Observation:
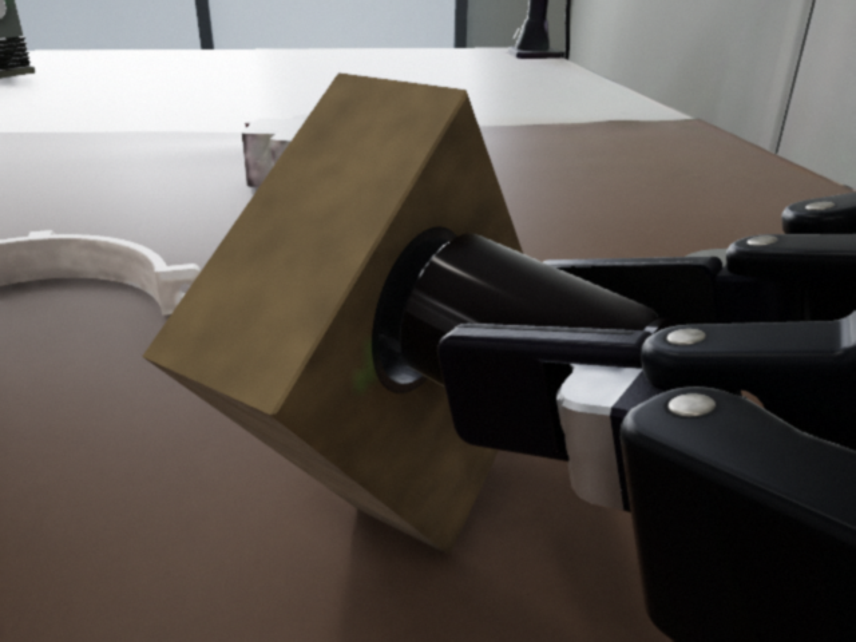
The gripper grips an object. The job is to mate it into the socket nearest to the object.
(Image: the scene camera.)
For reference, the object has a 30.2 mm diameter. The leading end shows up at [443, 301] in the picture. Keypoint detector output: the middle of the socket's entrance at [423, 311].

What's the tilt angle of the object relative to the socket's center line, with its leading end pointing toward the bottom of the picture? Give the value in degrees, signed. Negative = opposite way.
-8
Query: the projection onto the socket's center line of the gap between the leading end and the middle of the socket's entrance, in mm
3.3 mm
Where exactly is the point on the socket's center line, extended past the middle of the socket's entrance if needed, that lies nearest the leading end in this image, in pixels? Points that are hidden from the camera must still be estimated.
[437, 315]
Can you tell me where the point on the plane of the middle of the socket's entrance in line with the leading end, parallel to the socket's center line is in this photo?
[430, 297]
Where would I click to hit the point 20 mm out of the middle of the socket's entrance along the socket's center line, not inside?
[510, 339]
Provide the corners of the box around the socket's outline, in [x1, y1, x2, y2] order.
[378, 237, 462, 383]
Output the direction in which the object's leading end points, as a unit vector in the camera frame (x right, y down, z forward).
[-0.79, -0.40, 0.46]
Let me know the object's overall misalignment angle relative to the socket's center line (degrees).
8°
